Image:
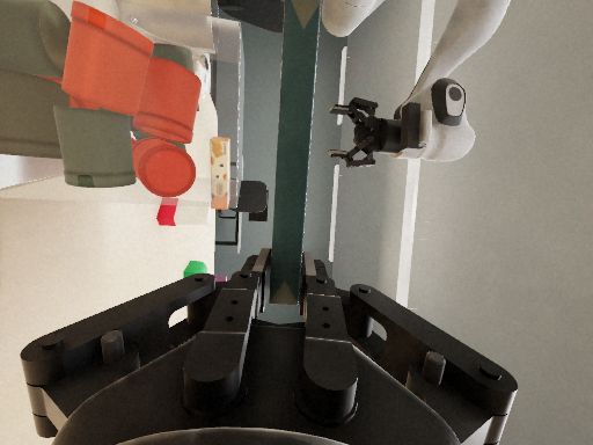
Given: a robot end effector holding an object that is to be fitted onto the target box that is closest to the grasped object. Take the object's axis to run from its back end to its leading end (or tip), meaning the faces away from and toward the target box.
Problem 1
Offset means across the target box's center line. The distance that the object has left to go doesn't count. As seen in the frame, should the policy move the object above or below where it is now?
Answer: Above
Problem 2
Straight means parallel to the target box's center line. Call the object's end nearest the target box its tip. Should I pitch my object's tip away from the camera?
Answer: No.
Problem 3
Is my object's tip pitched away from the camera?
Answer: Yes.
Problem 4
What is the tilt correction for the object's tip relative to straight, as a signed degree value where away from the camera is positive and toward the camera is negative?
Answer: -12°
